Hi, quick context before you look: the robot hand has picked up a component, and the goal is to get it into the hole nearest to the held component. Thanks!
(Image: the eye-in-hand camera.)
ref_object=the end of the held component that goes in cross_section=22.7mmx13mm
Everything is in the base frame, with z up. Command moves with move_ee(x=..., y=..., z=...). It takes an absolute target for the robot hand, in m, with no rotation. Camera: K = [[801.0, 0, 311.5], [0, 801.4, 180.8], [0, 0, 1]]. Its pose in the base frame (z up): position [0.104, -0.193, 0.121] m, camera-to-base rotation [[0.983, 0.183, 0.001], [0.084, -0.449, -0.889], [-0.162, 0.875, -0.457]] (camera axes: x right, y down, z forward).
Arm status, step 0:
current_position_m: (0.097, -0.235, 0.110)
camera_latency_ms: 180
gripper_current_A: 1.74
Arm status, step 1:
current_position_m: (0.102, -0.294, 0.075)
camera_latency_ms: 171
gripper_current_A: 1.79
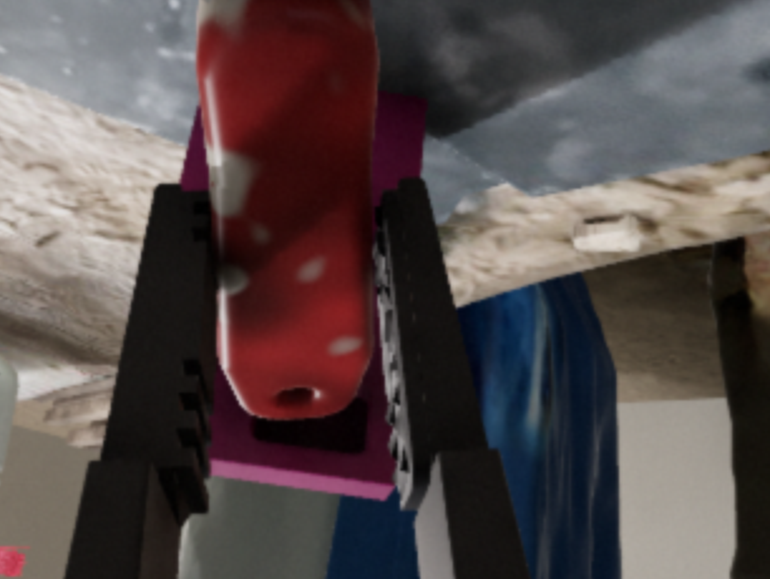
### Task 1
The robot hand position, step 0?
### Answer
(0.097, -0.235, 0.110)
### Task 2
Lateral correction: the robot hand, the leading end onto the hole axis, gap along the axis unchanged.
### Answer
move_ee(x=0.105, y=-0.294, z=0.078)
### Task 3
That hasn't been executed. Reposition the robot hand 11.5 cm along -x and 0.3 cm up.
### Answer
move_ee(x=-0.013, y=-0.294, z=0.078)
